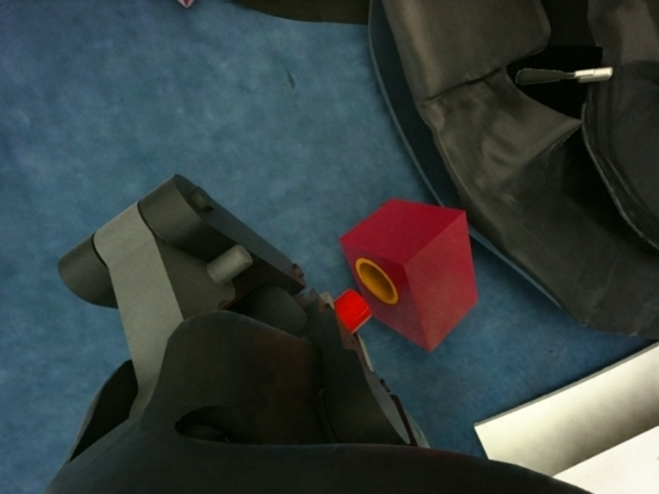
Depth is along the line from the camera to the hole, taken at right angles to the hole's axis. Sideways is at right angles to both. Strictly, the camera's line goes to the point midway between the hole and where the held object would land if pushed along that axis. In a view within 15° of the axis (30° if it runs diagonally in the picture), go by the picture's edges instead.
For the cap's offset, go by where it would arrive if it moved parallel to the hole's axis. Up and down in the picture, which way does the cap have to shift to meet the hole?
Up
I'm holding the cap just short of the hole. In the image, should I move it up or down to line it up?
up
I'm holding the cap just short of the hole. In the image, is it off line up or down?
down
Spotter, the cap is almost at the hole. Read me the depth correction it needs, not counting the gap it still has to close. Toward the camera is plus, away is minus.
+10 mm
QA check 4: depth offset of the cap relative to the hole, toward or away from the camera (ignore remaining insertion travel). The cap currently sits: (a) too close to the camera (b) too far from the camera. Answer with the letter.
b
